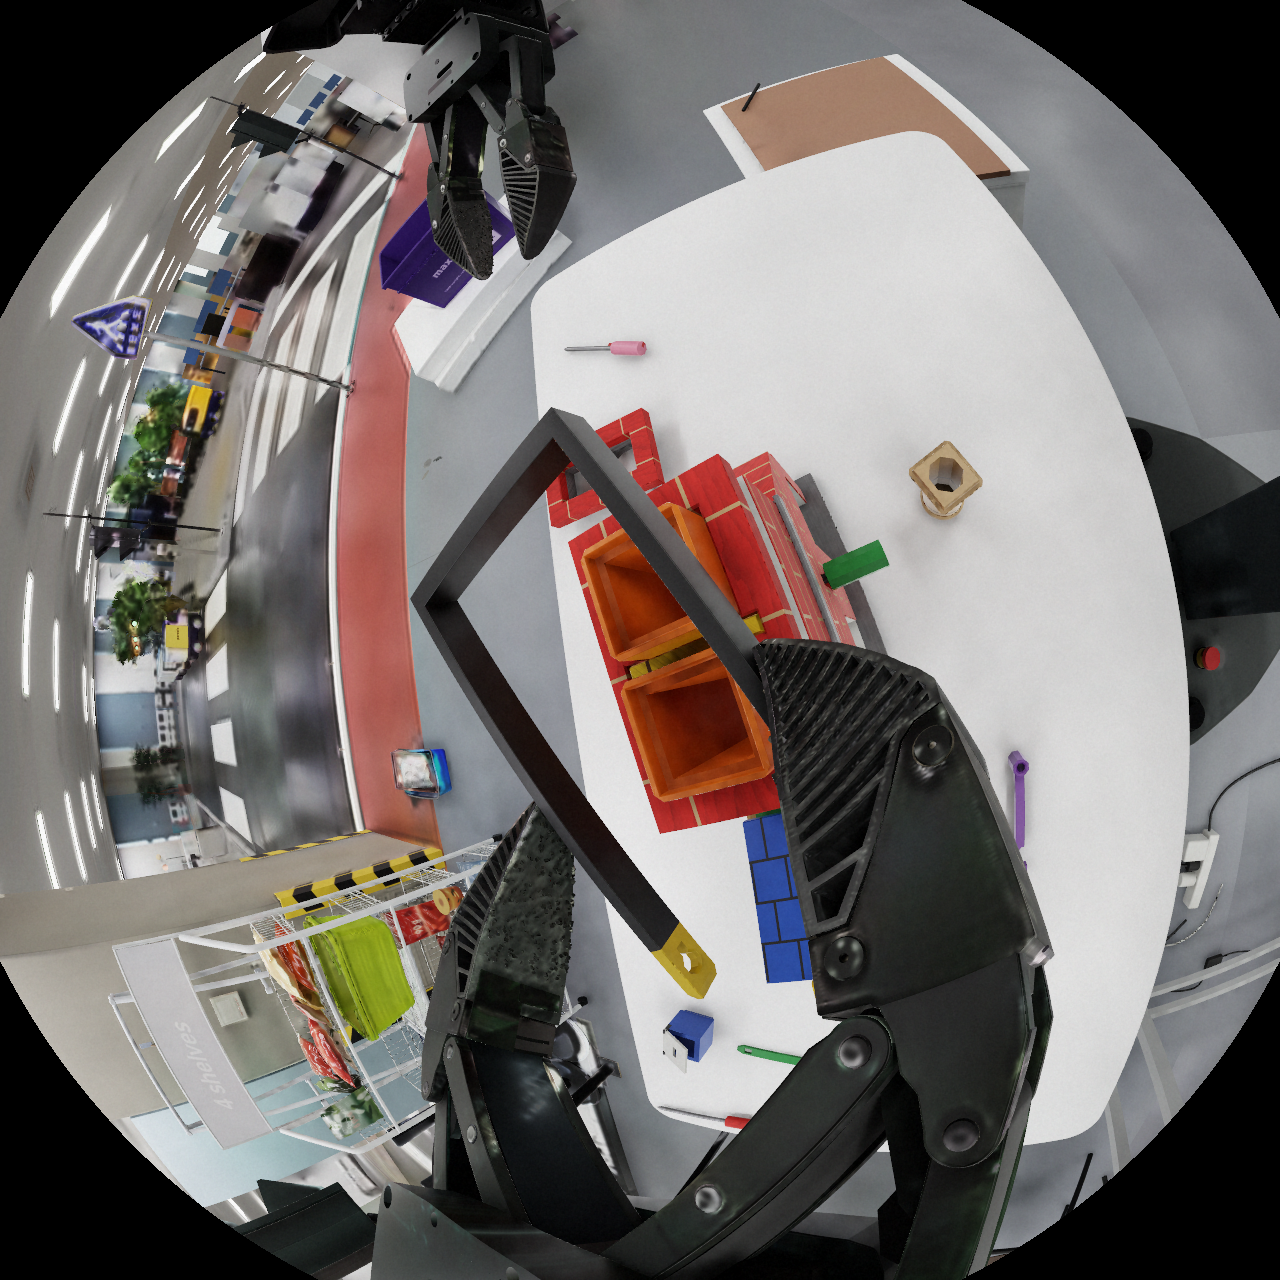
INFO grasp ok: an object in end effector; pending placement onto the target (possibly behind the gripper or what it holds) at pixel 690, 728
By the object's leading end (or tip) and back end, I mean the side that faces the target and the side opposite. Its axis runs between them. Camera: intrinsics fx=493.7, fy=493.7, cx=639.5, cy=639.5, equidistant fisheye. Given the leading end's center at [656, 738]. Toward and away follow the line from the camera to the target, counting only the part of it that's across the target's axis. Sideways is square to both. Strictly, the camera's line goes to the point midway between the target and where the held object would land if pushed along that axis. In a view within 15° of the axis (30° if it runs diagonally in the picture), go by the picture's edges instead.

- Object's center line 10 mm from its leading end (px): [638, 752]
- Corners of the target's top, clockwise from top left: [616, 684], [728, 638], [774, 776], [655, 805]
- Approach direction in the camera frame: [0.52, 0.00, 0.86]
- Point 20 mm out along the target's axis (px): [659, 739]
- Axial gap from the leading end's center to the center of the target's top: 25.7 mm
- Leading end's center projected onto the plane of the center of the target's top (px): [697, 723]

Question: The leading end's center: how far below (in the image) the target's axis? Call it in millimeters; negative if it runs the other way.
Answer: -0.5

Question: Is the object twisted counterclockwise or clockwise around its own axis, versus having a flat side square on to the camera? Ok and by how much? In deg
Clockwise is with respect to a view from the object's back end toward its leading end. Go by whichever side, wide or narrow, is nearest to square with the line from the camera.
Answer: Clockwise, 5 degrees

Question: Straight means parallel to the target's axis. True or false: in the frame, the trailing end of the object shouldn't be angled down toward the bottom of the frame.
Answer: True

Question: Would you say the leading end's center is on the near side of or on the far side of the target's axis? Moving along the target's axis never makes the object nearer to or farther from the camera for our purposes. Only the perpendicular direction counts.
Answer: Near side

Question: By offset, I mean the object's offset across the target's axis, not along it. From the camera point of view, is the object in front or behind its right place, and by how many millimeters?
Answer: In front, 2.6 mm

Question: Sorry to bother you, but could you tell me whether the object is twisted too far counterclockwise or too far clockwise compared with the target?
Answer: Counterclockwise

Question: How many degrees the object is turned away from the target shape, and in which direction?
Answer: 13° counterclockwise
